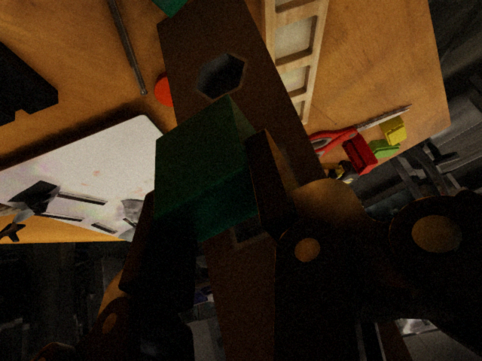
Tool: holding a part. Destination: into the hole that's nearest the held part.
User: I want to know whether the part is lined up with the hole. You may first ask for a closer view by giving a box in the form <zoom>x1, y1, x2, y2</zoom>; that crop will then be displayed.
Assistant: <zoom>110, 90, 310, 290</zoom>
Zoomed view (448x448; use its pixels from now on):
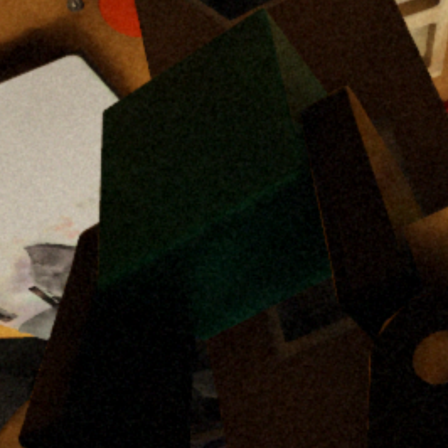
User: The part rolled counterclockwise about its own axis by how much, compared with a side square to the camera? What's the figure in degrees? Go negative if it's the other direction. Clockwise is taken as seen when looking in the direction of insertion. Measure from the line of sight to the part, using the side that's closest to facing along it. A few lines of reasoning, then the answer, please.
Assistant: Across its leading end, its midline runs from [196, 251] to [356, 173]
Square to the camera, that would run from [210, 287] to [332, 142]
So it's rolled about 31° clockwise
=> -31
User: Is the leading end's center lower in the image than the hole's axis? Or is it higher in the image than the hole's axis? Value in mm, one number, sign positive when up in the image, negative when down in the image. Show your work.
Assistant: Leading end at [272, 214], hole at [333, 234]
Gap along the axis ≈ 25.7 mm
Pushed straight in, it lands at [320, 252]
Its miss has a component of 16.9 px down in the image
Scale that way ≈ 4.69 px/mm
Offset = 16.9 / 4.69 = 3.6 mm
=> -3.6
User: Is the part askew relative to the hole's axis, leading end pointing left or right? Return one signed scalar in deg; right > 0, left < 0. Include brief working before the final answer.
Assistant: Leading end at [272, 214]
20 mm back along its center line: [198, 153]
If it were straight, that would be at [215, 170]
The difference has a component of 20.0 px left
At about 6.45 px/mm, that's 20.0 / 6.45 = 3.1 mm
Its tail end leans asin(3.1 / 20) = 9° that way, so its leading end points right
=> 9
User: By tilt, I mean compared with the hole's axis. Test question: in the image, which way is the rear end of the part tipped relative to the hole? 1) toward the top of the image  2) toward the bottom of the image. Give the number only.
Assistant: 1
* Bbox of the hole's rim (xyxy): [244, 131, 440, 342]
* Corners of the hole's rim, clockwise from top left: [244, 191], [379, 131], [440, 285], [285, 342]
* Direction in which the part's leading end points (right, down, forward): [0.49, 0.45, 0.75]
